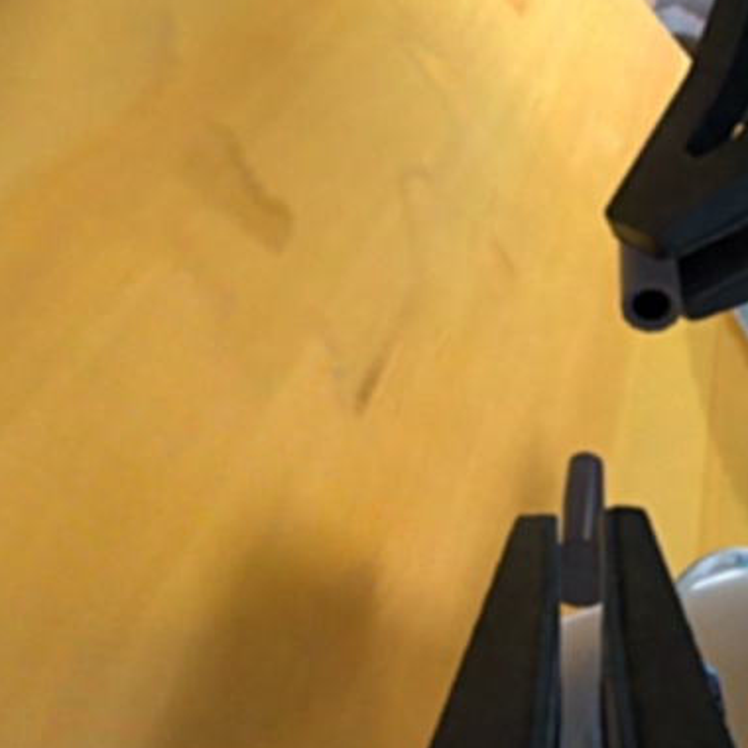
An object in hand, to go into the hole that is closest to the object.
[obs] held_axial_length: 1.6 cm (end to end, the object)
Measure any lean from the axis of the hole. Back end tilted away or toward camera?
away

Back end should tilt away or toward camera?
toward

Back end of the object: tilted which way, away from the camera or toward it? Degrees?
Away from the camera, 3°

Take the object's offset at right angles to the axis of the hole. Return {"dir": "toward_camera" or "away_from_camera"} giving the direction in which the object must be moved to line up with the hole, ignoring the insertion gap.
{"dir": "toward_camera"}

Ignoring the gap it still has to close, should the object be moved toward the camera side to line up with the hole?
Yes

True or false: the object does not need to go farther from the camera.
True

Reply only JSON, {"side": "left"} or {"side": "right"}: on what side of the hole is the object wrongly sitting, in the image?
{"side": "left"}

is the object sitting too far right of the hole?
no
